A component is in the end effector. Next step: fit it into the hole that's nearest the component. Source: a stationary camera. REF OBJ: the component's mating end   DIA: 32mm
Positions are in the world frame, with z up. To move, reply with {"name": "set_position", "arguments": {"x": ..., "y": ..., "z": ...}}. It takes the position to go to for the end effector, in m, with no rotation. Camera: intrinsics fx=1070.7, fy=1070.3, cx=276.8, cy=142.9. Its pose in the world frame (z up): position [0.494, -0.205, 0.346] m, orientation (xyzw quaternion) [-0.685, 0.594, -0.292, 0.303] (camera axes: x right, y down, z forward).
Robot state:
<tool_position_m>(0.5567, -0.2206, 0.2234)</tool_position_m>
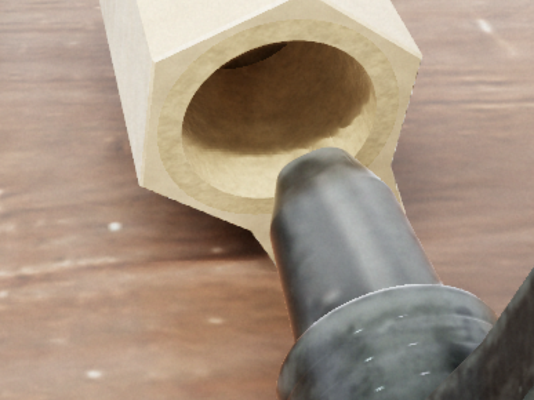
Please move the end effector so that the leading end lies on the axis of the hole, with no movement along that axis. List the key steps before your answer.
Now at (0.5567, -0.2206, 0.2234)
Move by (-0.0009, 0.0024, -0.0001)
x: 0.5567 - 0.0009 = 0.5558
y: -0.2206 + 0.0024 = -0.2182
z: 0.2234 - 0.0001 = 0.2233
So: {"name": "set_position", "arguments": {"x": 0.5558, "y": -0.2182, "z": 0.2233}}
